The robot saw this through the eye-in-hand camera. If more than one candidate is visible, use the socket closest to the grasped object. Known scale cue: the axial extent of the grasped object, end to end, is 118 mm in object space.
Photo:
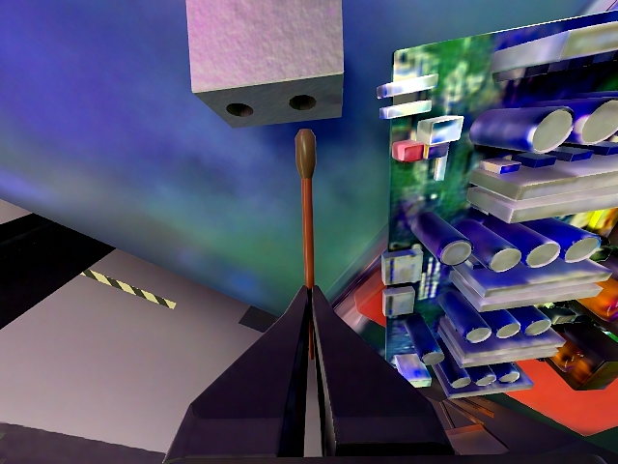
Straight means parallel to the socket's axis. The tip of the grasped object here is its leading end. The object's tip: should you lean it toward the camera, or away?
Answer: away
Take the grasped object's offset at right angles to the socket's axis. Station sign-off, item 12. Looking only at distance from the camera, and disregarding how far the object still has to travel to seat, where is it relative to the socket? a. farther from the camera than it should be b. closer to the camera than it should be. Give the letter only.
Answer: b
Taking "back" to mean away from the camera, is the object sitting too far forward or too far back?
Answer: too far forward
